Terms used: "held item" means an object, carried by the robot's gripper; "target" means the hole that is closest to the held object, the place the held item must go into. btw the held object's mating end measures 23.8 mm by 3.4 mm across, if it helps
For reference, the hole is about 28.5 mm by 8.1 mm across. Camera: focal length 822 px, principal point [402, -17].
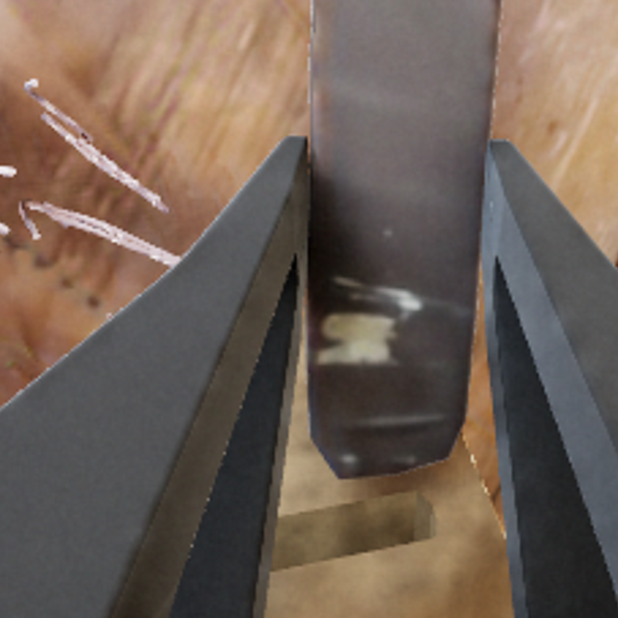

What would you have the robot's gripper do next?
Turn the object 5 deg counterclockwise, as seen from its rear end. Move the object 0.64 cm left and 0.72 cm towards the camera. Then slide it straight in.
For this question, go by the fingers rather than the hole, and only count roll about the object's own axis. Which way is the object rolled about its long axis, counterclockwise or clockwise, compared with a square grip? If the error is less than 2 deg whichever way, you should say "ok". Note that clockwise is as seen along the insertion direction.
counterclockwise
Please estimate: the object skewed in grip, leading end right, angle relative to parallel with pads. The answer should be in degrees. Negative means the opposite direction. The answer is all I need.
-1
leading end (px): [383, 471]
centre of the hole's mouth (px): [335, 530]
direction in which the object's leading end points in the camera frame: [-0.04, 0.97, 0.25]
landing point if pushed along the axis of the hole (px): [382, 487]
